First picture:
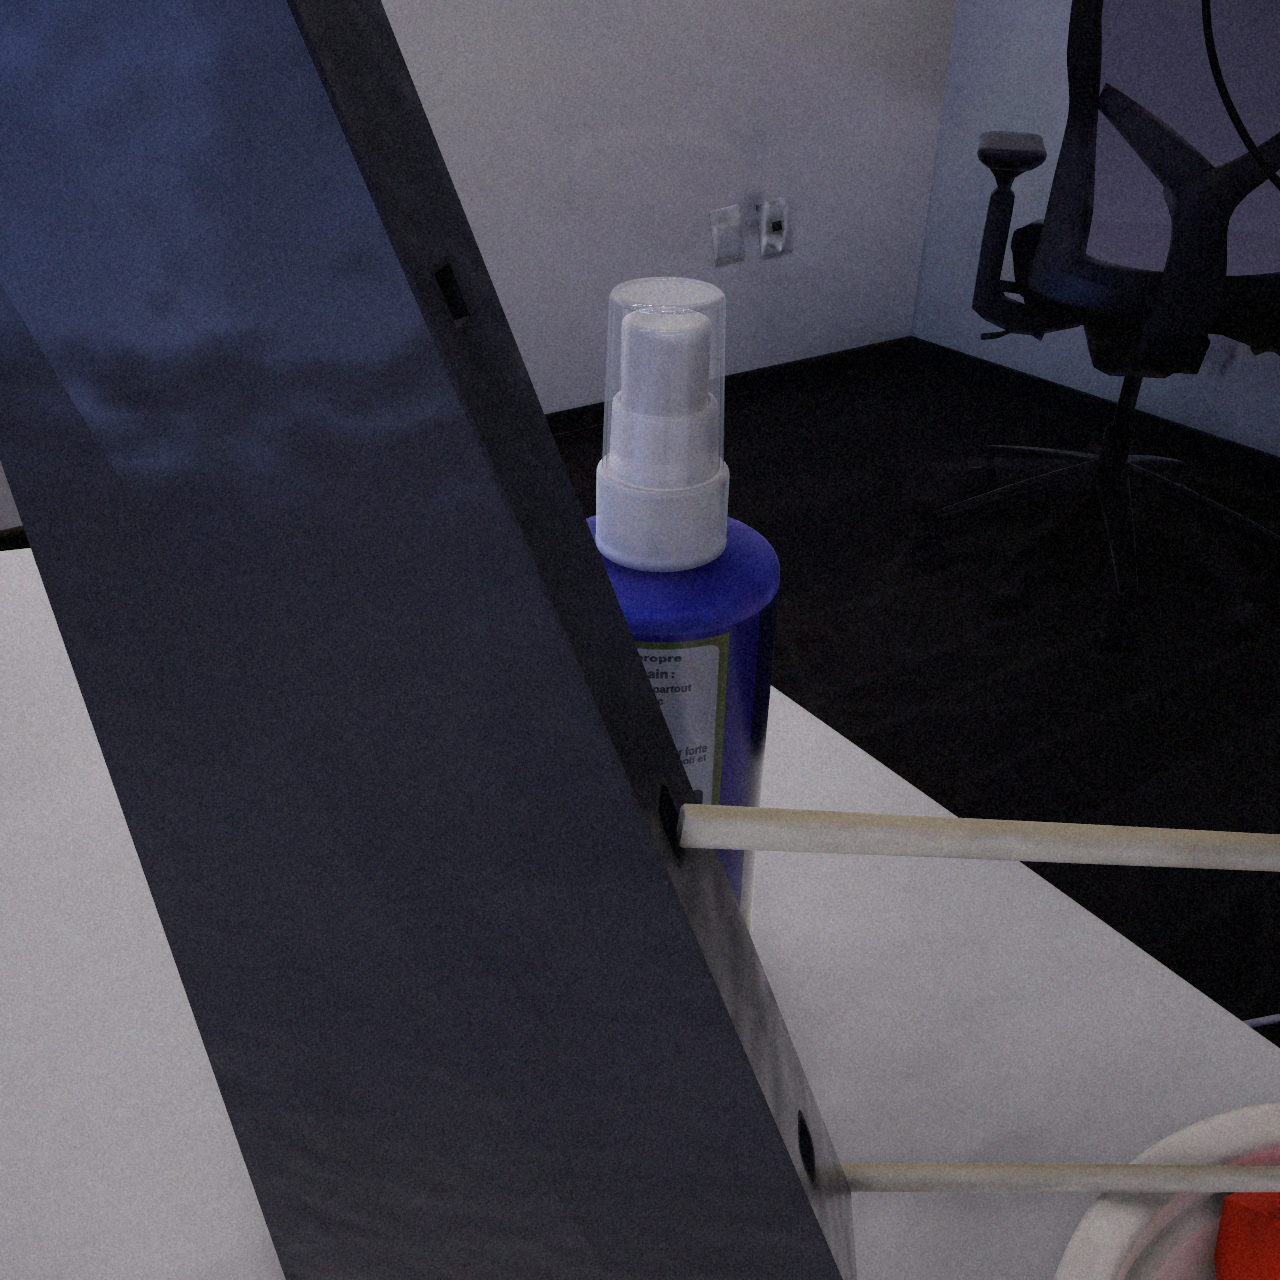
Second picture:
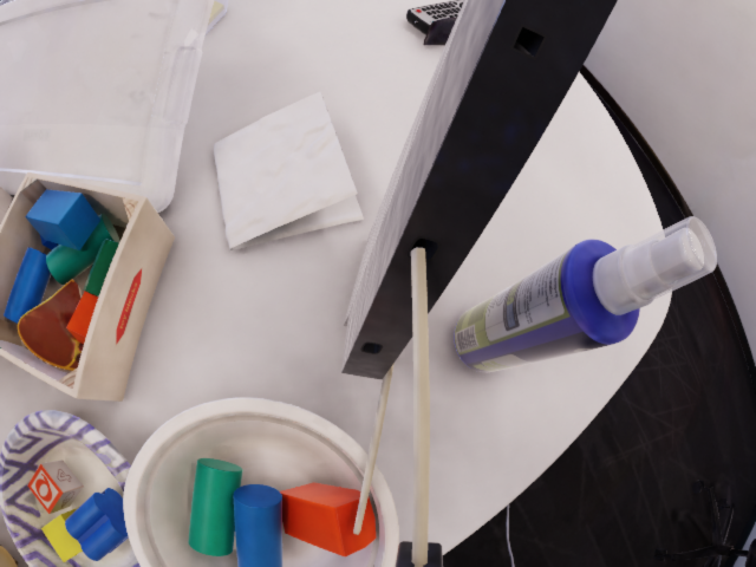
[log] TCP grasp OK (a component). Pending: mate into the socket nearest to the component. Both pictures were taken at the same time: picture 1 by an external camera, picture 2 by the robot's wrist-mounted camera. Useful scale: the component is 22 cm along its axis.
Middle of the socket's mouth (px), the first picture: (670, 821)
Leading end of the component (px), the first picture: (680, 825)
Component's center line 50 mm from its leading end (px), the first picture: (1038, 842)
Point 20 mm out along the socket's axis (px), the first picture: (818, 791)
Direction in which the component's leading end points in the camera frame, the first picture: [-0.99, -0.07, -0.14]
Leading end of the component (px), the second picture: (417, 249)
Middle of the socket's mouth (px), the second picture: (424, 249)
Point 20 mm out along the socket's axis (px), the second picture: (425, 298)
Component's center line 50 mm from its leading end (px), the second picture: (421, 407)
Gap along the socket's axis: 2 mm
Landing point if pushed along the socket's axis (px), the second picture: (417, 245)
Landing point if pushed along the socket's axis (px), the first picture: (666, 827)
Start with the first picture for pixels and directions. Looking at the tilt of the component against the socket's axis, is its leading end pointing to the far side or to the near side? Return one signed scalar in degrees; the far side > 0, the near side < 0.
-26
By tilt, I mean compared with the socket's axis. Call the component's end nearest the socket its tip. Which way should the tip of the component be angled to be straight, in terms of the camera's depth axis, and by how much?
Away from the camera, 26°
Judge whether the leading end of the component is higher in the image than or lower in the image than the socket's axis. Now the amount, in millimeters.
Lower, 1 mm
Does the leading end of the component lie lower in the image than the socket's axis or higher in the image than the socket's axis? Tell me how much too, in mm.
Lower, 1 mm
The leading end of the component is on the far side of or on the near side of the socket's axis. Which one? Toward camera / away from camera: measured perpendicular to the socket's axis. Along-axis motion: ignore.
Near side
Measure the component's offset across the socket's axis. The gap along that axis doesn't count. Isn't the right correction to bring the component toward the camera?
No
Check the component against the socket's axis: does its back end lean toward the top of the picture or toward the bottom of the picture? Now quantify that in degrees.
Down, 13 deg
